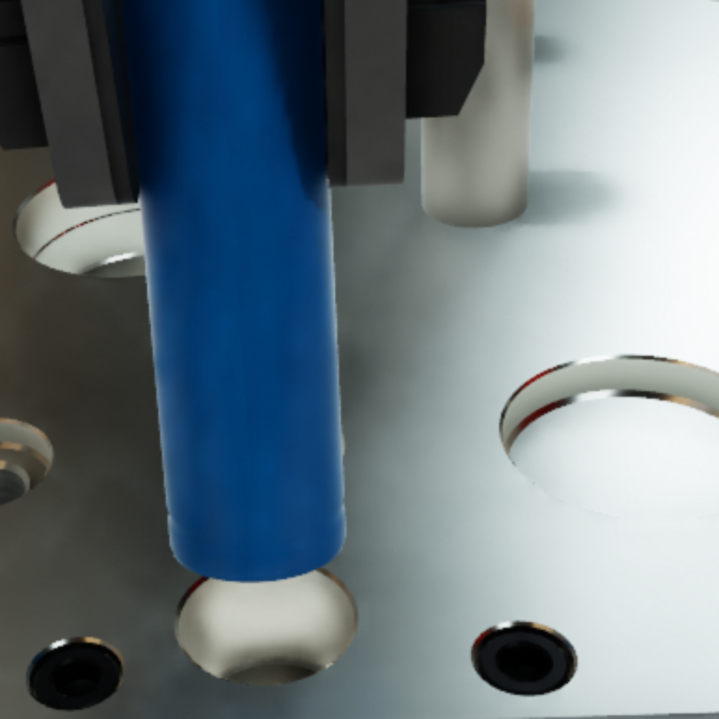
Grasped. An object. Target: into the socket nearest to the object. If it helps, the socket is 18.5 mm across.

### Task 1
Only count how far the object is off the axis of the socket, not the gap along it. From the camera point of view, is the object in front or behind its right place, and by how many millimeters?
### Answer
Behind, 2.0 mm
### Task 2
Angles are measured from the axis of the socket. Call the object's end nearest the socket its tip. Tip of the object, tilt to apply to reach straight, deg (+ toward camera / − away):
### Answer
-14.7°
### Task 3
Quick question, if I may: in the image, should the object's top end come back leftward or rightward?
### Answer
It should come back 1.5° leftward.
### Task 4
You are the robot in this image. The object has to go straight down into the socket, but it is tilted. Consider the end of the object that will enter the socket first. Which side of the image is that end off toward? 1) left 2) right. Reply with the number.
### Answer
1
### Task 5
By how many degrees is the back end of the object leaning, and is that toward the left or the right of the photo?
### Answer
1.5°, toward the right.
